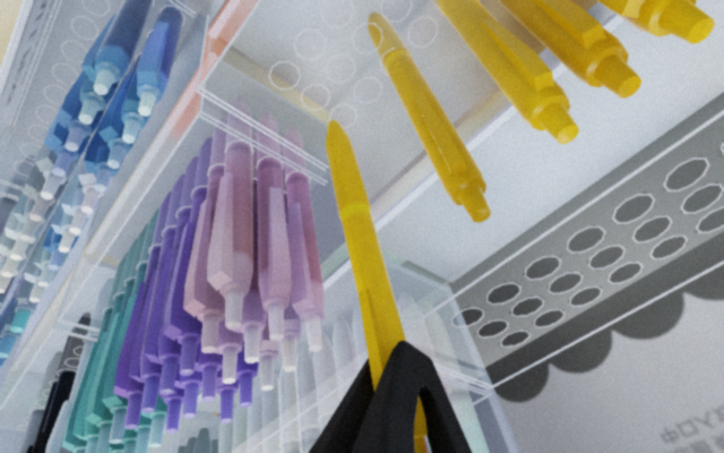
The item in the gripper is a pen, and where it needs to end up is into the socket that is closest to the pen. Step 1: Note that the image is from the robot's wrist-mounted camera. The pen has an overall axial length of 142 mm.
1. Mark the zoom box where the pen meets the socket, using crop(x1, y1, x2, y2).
crop(290, 70, 410, 190)
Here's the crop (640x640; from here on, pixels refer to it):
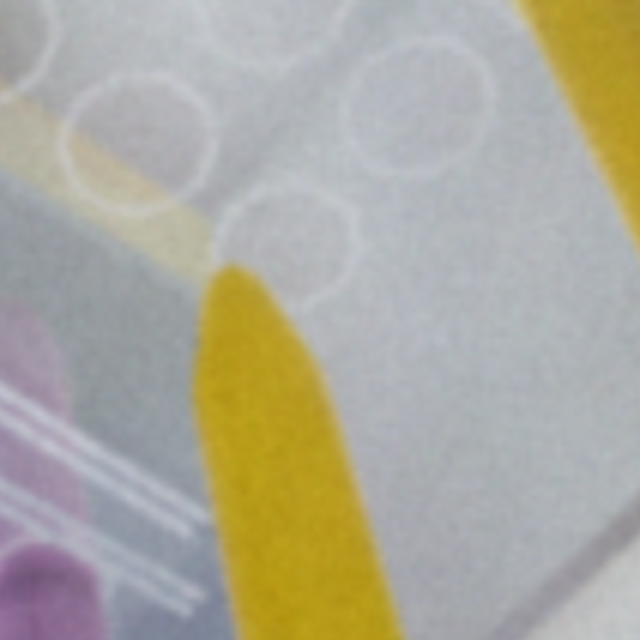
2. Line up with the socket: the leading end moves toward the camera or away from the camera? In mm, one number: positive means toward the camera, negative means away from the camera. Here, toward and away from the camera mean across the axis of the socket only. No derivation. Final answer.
-1.7
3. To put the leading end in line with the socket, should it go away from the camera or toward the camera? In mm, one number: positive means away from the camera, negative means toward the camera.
1.7
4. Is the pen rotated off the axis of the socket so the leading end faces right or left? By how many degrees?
left, 1°
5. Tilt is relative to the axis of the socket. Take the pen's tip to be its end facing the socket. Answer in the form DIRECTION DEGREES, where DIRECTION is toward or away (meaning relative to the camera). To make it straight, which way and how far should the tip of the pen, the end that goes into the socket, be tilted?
away 10
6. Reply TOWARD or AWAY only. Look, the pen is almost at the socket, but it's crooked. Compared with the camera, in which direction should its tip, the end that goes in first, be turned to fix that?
AWAY
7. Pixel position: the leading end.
(229, 273)
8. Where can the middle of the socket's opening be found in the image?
(285, 247)
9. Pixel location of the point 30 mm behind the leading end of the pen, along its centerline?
(296, 541)
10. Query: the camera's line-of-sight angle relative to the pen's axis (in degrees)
44°
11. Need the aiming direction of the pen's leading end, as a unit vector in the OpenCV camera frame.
[-0.21, -0.82, 0.54]
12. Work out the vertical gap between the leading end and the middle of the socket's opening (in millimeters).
4.2 mm
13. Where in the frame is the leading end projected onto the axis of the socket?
(292, 275)
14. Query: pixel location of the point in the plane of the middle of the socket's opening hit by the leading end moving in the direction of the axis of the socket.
(223, 245)
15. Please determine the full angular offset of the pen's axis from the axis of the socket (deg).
10°
